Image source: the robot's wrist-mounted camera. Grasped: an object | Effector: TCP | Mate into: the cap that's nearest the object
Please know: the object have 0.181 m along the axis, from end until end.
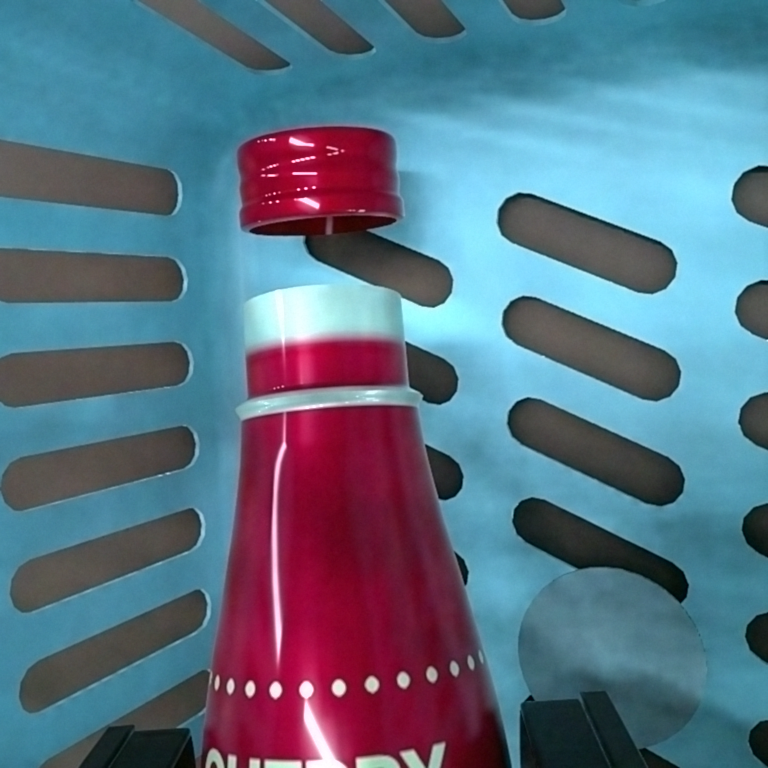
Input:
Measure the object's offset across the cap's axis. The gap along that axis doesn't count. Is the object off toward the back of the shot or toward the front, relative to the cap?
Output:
Toward the front
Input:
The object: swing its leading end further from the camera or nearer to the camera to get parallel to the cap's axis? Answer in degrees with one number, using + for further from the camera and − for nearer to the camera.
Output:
-11
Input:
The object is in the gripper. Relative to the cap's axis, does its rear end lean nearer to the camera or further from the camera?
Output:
Nearer
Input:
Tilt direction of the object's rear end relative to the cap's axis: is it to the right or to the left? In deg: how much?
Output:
Left, 1°
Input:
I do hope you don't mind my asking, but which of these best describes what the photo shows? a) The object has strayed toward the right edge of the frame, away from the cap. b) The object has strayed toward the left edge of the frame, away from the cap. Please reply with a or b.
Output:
b
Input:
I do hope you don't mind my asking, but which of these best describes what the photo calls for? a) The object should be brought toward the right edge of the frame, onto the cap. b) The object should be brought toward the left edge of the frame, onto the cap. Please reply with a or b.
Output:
a
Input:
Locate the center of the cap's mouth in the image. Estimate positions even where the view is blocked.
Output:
(323, 226)
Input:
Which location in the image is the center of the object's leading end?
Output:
(322, 304)
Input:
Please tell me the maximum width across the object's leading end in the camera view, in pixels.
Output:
159 px
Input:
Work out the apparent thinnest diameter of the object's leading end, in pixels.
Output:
35 px
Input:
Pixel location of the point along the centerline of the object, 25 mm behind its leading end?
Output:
(332, 441)
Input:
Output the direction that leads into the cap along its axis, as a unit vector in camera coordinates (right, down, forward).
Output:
[-0.08, -1.00, -0.06]
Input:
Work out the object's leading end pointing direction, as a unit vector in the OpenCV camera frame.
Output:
[-0.08, -0.99, 0.13]
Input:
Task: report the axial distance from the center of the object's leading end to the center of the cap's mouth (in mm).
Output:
15.9 mm
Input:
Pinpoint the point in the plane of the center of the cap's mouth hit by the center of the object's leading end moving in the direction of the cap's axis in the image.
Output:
(314, 215)
